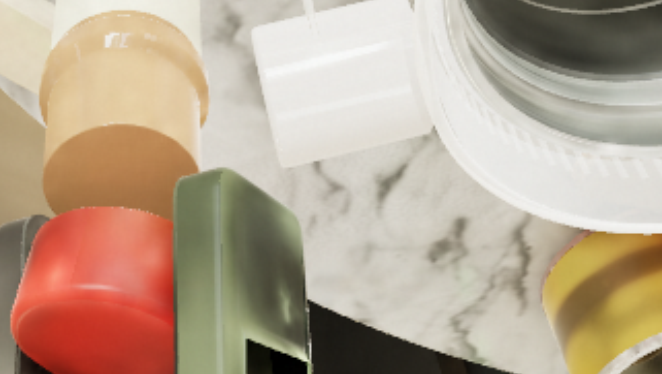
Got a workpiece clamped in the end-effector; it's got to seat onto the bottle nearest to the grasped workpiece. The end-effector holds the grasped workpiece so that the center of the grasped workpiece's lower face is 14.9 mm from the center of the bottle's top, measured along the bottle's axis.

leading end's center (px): [125, 264]
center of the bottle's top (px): [122, 187]
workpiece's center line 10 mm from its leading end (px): [113, 332]
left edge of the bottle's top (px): [40, 186]
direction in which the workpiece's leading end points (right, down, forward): [0.13, -0.81, 0.57]
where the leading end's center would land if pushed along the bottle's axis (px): [125, 187]
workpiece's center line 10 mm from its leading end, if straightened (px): [124, 324]
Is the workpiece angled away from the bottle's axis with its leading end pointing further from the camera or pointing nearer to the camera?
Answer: nearer
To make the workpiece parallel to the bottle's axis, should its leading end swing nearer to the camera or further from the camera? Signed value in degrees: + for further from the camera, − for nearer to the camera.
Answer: 10
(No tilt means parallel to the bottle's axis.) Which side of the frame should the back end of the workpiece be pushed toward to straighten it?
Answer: Right
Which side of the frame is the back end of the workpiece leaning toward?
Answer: Left
